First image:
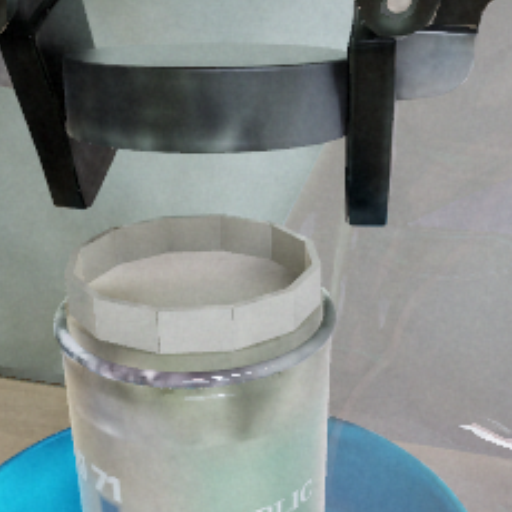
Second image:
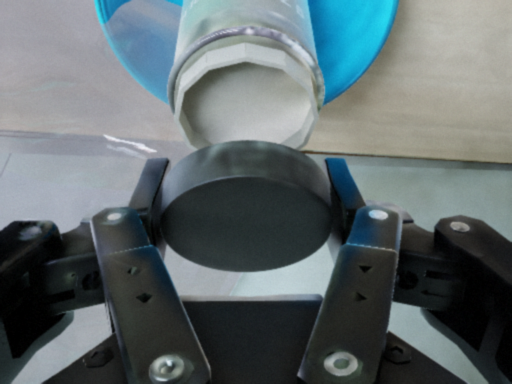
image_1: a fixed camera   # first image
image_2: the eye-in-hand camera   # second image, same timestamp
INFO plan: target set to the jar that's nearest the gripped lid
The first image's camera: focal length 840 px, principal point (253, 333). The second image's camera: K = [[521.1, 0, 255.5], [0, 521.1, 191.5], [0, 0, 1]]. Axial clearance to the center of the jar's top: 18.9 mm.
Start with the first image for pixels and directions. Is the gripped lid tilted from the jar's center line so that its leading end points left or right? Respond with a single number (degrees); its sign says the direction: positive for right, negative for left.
-0.7
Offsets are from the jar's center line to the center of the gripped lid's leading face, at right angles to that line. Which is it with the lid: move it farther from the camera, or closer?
Move it closer to the camera, 13.7 mm.
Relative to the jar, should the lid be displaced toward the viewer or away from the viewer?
Toward the viewer
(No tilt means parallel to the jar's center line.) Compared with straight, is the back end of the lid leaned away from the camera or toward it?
Away from the camera
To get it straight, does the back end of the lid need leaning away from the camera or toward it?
Toward the camera
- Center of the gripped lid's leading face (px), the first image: (211, 126)
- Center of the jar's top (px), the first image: (193, 256)
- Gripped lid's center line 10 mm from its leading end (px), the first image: (209, 67)
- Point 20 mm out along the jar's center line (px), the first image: (188, 141)
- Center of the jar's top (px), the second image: (246, 119)
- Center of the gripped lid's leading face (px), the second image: (246, 196)
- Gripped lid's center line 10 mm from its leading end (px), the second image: (247, 224)
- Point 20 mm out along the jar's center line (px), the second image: (246, 165)
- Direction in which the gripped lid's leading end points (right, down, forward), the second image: [-0.03, -0.79, 0.61]
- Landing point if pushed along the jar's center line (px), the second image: (246, 153)
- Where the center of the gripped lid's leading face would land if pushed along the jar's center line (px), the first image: (214, 227)
